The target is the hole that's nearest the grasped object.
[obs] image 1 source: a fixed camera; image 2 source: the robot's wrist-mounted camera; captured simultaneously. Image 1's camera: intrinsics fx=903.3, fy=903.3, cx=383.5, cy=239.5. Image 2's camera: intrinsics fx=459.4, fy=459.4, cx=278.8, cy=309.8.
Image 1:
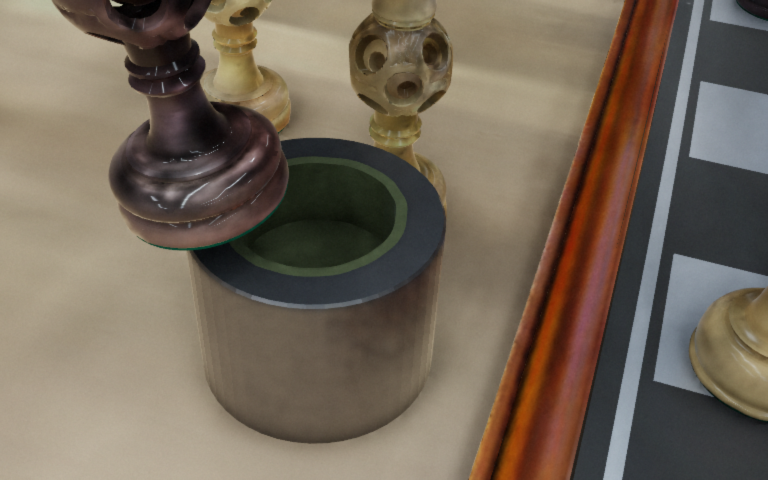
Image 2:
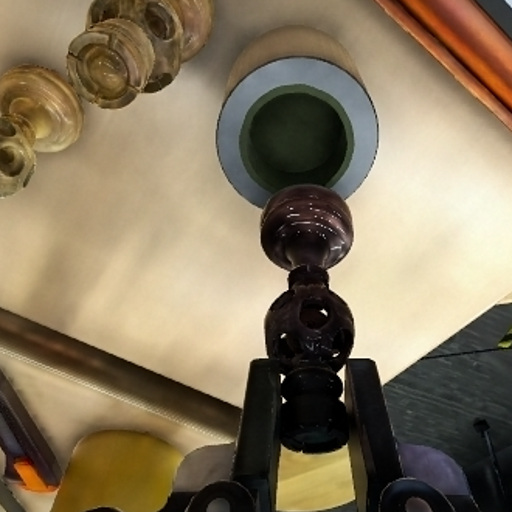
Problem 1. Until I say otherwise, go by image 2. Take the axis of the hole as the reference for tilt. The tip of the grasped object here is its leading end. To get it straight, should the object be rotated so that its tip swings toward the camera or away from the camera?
Away from the camera
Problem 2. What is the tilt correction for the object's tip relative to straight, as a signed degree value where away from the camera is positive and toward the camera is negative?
+8°
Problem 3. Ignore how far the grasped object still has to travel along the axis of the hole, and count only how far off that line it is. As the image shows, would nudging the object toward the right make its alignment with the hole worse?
Yes
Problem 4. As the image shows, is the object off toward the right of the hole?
Yes
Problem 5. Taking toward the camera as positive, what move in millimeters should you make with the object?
20.9 mm
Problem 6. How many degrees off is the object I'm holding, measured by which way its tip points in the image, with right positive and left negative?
2°
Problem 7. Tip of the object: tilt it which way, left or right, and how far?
2° to the left
